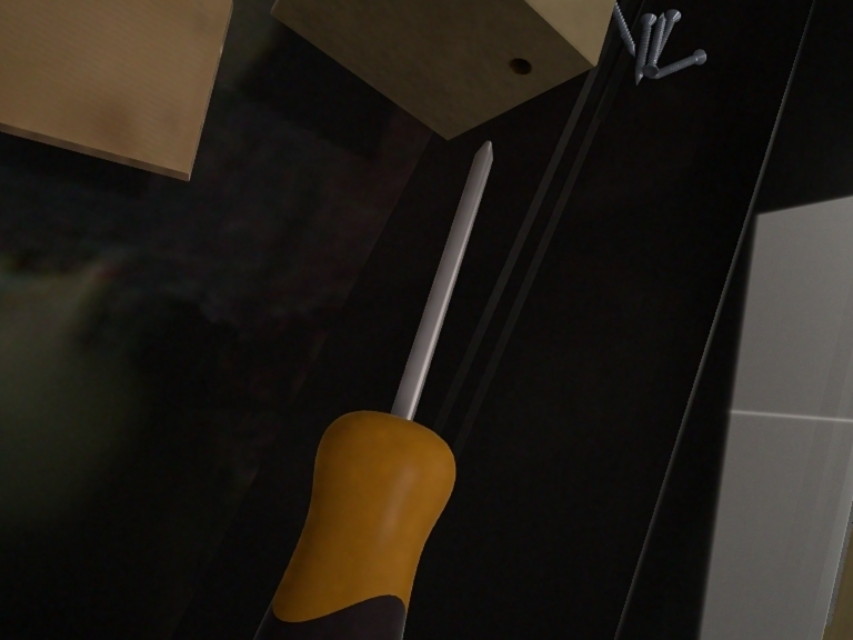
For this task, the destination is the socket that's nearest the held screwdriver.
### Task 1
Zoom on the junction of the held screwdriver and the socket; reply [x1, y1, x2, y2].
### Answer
[390, 0, 630, 240]
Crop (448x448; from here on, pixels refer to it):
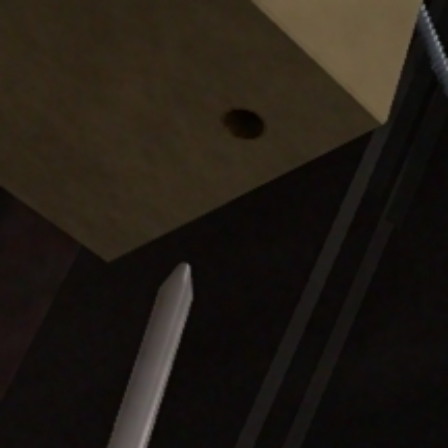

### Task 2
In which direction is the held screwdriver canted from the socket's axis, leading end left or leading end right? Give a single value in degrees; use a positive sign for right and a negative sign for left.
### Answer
-1

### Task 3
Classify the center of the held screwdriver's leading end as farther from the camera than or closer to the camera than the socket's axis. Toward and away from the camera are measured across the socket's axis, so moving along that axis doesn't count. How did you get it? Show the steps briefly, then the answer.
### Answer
Leading end at (184, 267), socket at (243, 124)
Gap along the axis ≈ 23.4 mm
Pushed straight in, it lands at (227, 138)
Its miss has a component of 18.4 px farther from the camera
Scale that way ≈ 4.45 px/mm
Offset = 18.4 / 4.45 = 4.1 mm
So: farther

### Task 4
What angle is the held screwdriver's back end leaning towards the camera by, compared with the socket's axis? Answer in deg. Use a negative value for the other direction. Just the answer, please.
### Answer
+13
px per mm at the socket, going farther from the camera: 4.6
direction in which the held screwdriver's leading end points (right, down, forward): [0.28, -0.84, 0.46]
